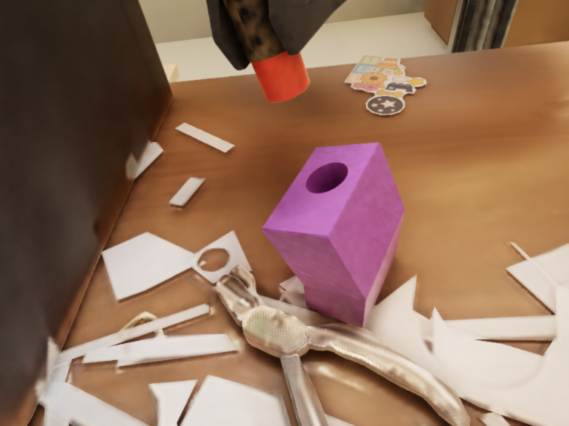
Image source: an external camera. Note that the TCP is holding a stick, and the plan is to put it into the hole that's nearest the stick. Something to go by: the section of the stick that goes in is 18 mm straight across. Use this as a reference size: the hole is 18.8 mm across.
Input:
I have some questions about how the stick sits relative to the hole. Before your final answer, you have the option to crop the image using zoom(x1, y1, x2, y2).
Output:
zoom(160, 0, 460, 300)
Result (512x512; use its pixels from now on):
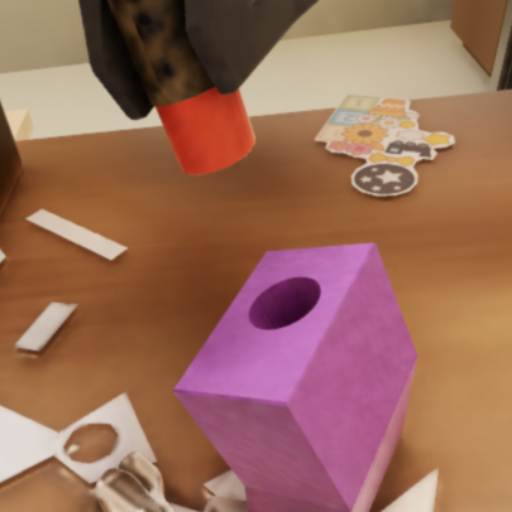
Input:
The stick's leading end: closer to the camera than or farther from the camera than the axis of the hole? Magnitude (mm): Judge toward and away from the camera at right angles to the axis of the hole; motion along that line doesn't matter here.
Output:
4.9 mm farther
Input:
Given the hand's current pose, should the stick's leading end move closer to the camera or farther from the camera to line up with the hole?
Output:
Closer
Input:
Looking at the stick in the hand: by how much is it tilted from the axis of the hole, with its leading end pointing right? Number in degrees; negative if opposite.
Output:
-7
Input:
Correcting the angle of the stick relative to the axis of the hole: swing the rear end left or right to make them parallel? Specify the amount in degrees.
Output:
7° left
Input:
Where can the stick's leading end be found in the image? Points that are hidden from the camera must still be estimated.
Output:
(218, 156)
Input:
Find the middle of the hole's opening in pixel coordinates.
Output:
(283, 302)
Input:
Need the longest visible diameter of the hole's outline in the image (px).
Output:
79
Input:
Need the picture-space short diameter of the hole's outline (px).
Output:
43
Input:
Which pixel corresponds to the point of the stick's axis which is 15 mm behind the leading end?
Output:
(192, 85)
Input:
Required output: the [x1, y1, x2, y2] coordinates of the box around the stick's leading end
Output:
[182, 137, 256, 177]
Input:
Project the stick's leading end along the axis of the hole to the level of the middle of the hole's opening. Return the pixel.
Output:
(286, 288)
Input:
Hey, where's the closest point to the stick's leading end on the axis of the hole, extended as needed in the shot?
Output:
(214, 168)
